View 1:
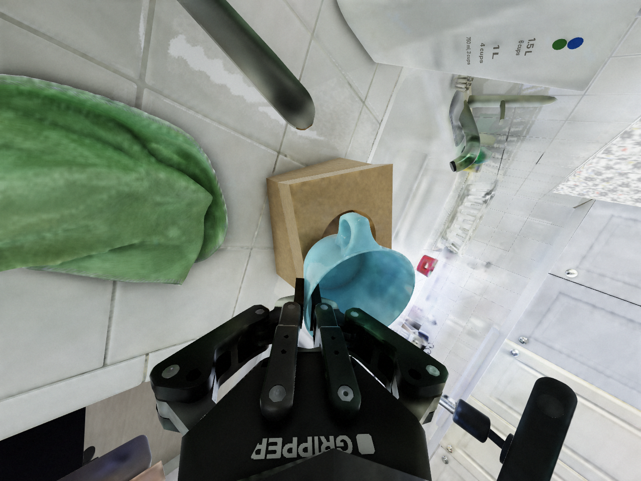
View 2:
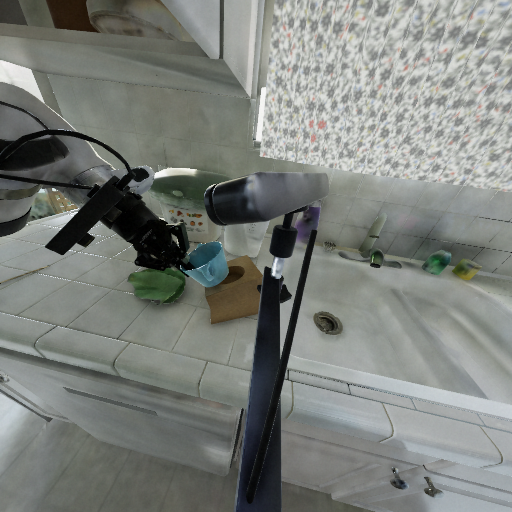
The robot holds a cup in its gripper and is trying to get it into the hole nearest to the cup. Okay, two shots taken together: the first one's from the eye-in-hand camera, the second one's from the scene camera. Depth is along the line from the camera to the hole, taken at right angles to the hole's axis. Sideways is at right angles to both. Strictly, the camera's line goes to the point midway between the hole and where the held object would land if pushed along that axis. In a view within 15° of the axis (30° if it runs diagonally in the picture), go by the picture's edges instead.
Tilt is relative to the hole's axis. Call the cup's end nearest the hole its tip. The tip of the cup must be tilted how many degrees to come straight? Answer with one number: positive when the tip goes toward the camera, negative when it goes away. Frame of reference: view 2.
+6°

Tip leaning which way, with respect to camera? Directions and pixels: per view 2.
Away from the camera.

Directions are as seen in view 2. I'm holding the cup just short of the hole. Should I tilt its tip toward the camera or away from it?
Toward the camera.

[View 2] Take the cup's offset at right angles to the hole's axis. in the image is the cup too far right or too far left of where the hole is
too far left

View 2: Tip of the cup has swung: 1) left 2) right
2

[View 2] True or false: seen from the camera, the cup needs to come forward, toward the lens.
False

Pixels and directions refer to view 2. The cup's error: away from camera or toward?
Toward the camera.
